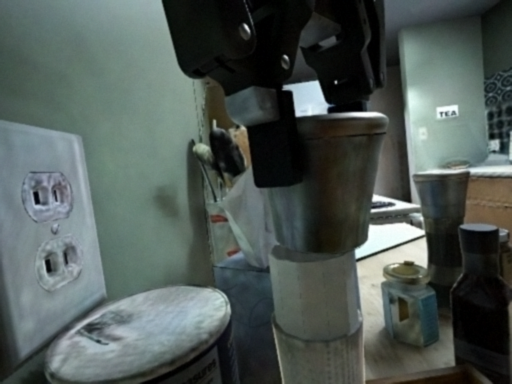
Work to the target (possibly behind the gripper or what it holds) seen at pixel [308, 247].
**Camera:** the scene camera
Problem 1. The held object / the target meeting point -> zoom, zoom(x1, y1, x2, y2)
zoom(180, 50, 440, 310)
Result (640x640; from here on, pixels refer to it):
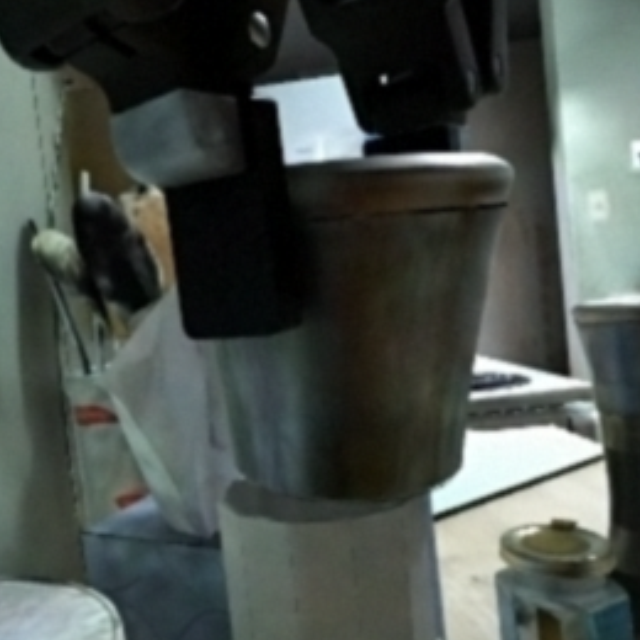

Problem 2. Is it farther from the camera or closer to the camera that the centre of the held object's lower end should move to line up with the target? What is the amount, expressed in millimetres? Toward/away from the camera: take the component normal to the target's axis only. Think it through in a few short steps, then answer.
Lower end at (343, 457), target at (316, 487)
Gap along the axis ≈ 4.6 mm
Pushed straight on, it lands at (345, 477)
Its miss has a component of 7.7 px farther from the camera
Scale that way ≈ 1.36 px/mm
Offset = 7.7 / 1.36 = 5.7 mm
Answer: closer, 5.7 mm

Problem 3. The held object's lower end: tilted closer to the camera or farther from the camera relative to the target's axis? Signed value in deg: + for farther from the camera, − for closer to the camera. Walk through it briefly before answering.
If it were straight, the held object would be seen about 75° from end-on
It's seen about 69° from end-on
Its top leans 75 - 69 = 6° closer to the camera, so its lower end points farther from the camera
Answer: 6

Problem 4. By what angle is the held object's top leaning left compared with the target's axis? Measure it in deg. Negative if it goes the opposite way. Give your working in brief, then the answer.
Lower end at (343, 457)
50 mm back along its center line: (336, 226)
If it were straight, that would be at (319, 229)
The difference has a component of 15.8 px right
At about 4.9 px/mm, that's 15.8 / 4.9 = 3.2 mm
Its top leans asin(3.2 / 50) = 4° that way, so its lower end points left
Answer: -4

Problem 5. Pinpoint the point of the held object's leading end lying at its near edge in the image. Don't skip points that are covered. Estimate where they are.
(350, 504)

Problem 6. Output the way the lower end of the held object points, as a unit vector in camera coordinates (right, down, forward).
[0.07, 0.98, 0.19]

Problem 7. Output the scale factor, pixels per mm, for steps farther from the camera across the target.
1.4
